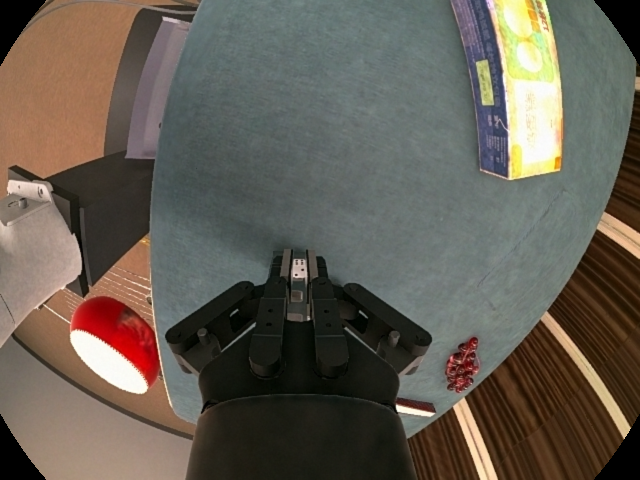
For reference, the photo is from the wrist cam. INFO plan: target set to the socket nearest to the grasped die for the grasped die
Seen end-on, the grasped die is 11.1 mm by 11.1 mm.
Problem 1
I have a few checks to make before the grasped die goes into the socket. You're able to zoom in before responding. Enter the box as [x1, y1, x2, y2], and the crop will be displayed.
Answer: [250, 220, 350, 320]
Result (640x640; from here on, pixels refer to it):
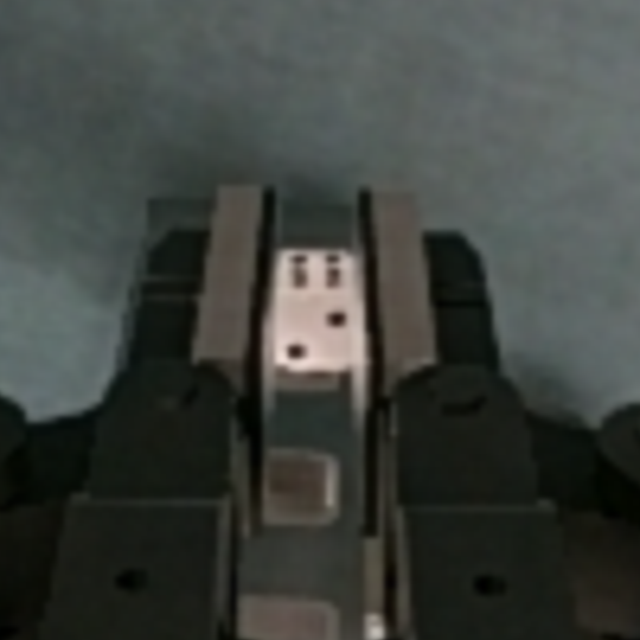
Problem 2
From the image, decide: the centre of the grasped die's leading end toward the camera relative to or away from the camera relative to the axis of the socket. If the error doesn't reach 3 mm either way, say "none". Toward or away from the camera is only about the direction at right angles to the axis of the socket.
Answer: none
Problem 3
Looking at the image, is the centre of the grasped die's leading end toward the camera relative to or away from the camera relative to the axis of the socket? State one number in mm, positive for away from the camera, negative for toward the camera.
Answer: +1
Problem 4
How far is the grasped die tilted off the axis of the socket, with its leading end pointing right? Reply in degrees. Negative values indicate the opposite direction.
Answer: +1
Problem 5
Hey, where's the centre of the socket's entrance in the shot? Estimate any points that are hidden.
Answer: (280,486)
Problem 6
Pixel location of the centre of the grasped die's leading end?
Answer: (315,348)
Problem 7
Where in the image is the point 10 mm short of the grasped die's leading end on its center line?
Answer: (316,277)
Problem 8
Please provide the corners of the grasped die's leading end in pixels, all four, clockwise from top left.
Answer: (271,323), (358,324), (361,374), (269,374)
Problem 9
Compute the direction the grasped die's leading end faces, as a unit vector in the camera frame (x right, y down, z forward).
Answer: [-0.06, 0.90, 0.44]
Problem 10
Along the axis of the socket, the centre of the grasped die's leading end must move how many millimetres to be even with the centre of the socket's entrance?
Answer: 21 mm
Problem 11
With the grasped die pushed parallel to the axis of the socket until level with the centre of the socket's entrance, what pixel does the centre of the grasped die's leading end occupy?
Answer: (311,481)
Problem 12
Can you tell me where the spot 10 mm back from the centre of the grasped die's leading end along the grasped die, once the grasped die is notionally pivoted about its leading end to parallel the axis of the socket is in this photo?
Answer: (317,278)
